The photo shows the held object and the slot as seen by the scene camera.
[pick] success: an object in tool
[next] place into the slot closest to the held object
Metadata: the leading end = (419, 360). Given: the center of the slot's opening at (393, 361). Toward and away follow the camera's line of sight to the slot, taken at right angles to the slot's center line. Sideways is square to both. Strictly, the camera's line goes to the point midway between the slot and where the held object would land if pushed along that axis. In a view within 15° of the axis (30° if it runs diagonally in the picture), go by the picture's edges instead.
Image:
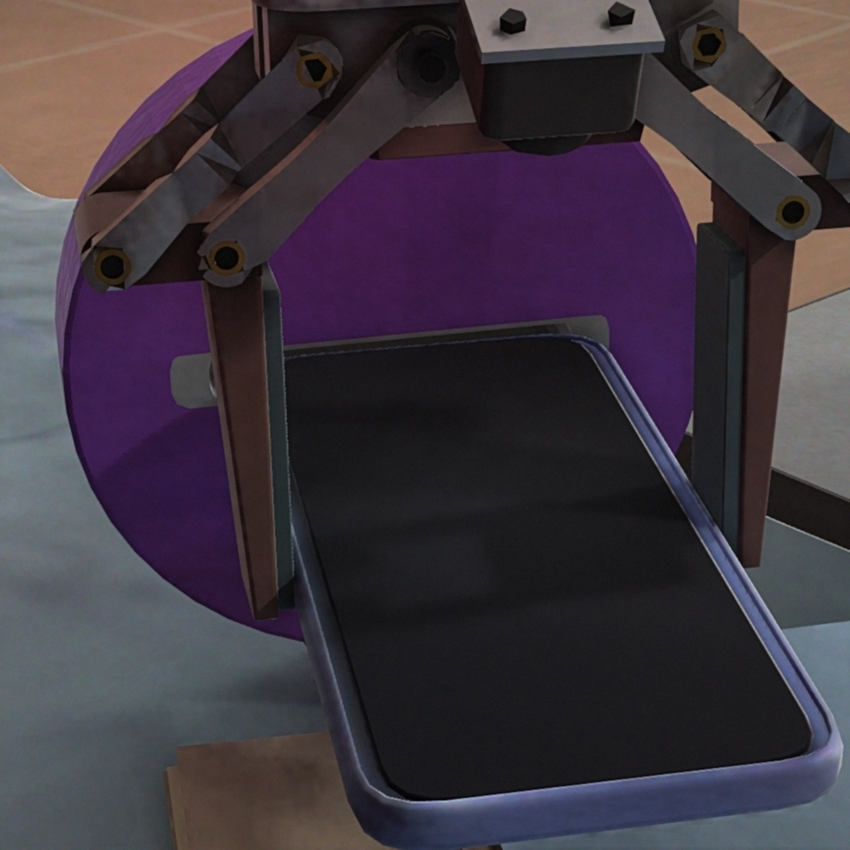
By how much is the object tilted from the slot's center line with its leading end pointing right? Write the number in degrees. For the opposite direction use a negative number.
+1
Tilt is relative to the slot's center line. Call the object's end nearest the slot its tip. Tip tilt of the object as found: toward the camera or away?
As found, the tip is tilted 2° toward the camera.
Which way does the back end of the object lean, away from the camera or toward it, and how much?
Away from the camera, 2 degrees.
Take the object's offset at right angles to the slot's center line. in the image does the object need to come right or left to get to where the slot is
left
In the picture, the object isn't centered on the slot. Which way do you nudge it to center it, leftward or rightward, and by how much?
Leftward, 5.1 mm
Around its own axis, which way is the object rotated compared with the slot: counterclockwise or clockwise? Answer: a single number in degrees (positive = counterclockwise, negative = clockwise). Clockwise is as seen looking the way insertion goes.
-1
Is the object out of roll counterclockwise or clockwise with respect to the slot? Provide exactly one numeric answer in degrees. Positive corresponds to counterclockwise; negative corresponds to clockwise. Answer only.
-1
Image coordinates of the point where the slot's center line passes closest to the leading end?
(397, 370)
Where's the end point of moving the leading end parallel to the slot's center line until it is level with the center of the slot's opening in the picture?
(415, 351)
